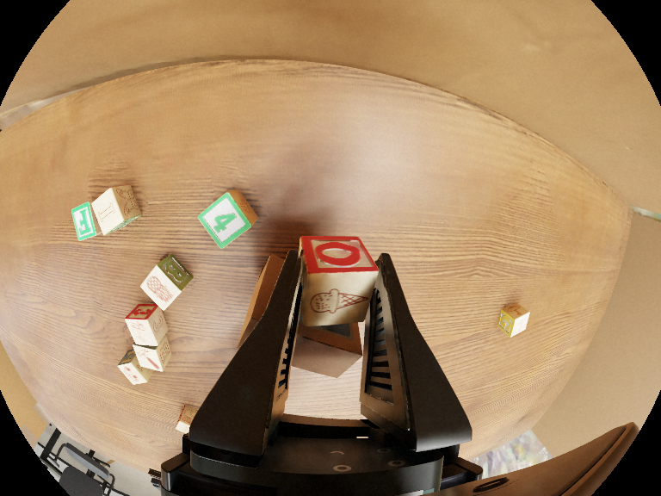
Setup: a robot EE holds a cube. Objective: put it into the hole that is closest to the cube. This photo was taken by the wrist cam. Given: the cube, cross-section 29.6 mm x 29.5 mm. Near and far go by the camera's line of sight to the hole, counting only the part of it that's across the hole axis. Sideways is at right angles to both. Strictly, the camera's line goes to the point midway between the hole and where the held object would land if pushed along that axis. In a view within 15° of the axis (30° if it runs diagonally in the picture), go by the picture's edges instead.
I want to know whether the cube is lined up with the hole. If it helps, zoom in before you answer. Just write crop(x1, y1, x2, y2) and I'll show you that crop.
crop(210, 230, 450, 470)
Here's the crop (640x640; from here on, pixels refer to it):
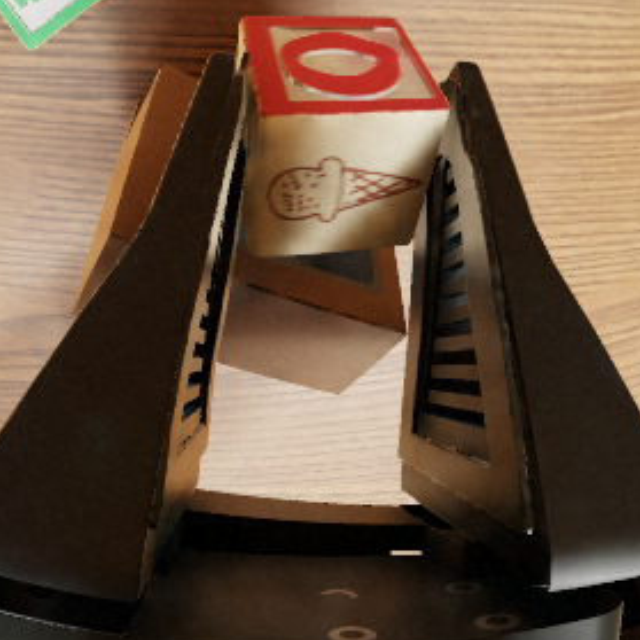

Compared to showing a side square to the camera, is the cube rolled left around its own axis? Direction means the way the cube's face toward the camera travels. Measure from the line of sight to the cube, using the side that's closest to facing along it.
no

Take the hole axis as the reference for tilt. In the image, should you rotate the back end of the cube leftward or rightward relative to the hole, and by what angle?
Rightward, 20°

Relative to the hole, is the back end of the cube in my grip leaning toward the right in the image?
No

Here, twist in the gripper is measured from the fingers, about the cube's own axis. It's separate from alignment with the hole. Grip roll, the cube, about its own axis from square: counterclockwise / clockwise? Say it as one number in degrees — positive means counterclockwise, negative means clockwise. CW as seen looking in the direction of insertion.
12

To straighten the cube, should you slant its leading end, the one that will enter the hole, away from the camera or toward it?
toward

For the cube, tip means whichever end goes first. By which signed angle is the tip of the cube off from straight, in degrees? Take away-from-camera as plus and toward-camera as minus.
+10°

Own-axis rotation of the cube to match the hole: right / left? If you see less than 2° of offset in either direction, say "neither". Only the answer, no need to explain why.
left

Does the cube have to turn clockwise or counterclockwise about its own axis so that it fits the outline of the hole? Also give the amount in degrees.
clockwise, 10°

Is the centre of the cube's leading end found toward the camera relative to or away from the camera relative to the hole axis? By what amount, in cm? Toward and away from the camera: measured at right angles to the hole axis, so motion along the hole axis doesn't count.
toward, 1.5 cm
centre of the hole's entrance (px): [300, 202]
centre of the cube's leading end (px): [317, 195]
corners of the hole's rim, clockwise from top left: [234, 124], [362, 177], [375, 287], [220, 233]
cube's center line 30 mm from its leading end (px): [338, 59]
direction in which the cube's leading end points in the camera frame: [-0.12, 0.86, 0.50]
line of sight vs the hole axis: 52°
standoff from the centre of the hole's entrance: 1.5 cm
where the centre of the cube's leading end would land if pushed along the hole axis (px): [279, 244]
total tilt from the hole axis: 22°
